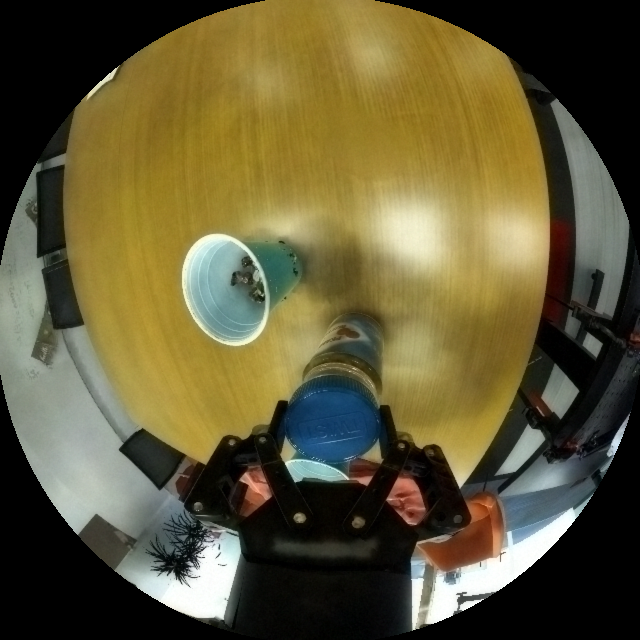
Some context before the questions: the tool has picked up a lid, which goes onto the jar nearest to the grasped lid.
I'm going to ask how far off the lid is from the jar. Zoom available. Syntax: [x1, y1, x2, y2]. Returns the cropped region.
[280, 330, 410, 460]
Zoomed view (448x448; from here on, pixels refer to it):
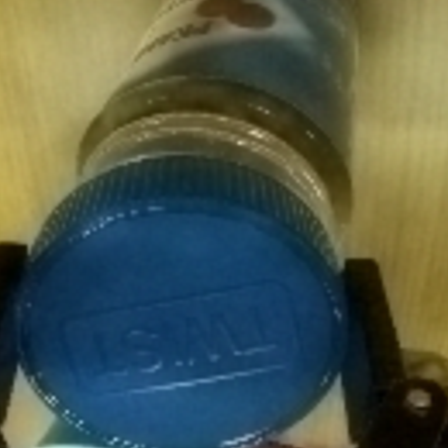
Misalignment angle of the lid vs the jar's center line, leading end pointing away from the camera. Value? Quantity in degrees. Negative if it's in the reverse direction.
16
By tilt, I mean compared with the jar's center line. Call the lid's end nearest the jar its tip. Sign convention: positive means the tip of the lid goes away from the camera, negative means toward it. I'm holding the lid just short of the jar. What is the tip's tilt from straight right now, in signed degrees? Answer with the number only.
16
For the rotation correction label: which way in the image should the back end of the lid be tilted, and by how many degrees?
Left, 8°
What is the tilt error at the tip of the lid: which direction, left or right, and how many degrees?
Left, 8°
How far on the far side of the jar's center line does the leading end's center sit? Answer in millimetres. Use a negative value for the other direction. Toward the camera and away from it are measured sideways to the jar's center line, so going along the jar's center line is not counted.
0
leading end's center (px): (182, 296)
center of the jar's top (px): (191, 258)
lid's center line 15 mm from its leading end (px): (180, 333)
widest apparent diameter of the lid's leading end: 312 px
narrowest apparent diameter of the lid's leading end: 255 px
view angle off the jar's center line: 46°
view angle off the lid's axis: 34°
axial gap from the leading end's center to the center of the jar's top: 12 mm
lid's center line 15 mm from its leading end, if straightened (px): (166, 344)
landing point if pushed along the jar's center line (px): (193, 260)
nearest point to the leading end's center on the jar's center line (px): (179, 294)
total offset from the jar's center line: 1 mm
